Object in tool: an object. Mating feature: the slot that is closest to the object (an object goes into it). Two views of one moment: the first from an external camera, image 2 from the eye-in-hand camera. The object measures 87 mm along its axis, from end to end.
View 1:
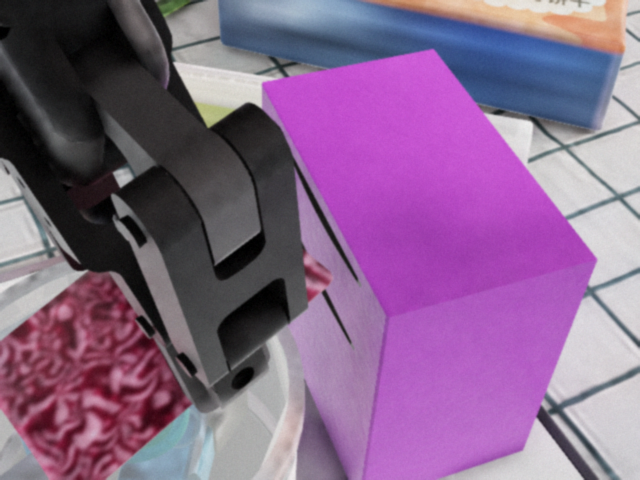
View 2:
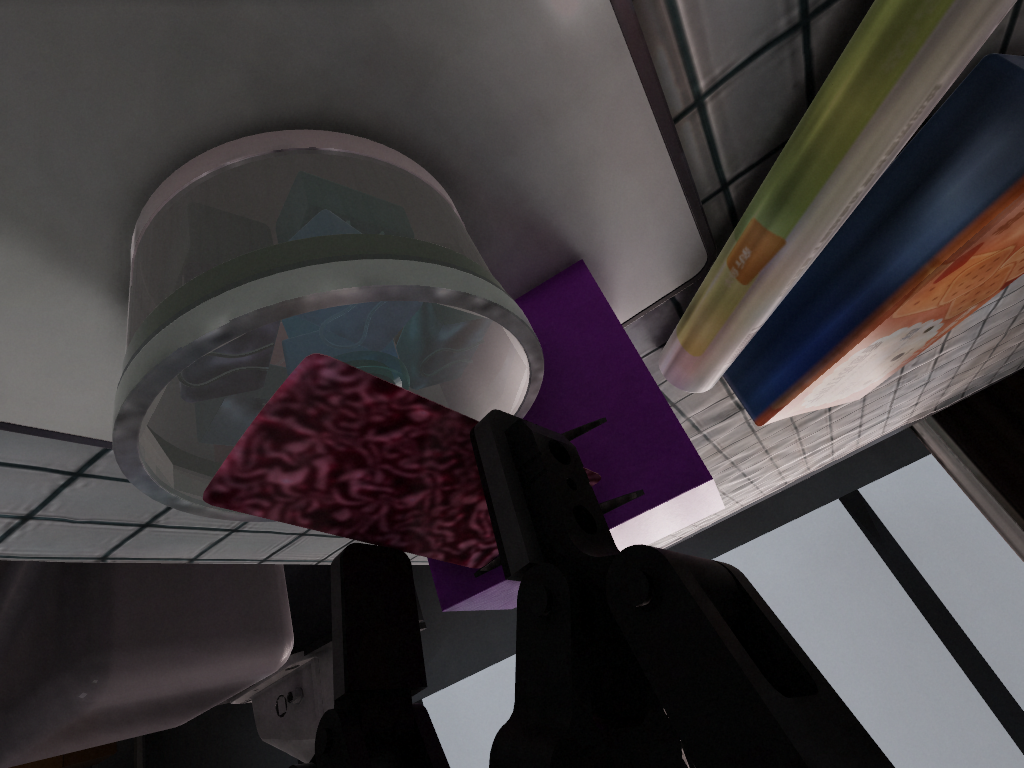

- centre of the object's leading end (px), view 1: [272, 222]
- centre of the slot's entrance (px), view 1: [318, 209]
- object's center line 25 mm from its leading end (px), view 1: [203, 280]
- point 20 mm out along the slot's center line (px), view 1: [250, 226]
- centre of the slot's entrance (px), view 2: [554, 530]
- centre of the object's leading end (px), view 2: [537, 525]
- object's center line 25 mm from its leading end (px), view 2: [473, 503]
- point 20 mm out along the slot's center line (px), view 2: [531, 522]
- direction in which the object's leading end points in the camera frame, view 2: [0.74, 0.39, 0.55]
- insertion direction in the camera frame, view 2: [0.40, 0.34, 0.85]
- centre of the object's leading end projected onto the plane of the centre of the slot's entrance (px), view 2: [552, 530]
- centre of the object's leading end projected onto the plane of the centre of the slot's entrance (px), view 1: [318, 211]
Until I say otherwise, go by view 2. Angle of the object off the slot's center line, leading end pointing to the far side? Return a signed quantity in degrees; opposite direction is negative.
-26.3
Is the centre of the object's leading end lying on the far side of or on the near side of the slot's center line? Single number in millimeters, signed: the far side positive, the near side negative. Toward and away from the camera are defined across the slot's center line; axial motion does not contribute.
0
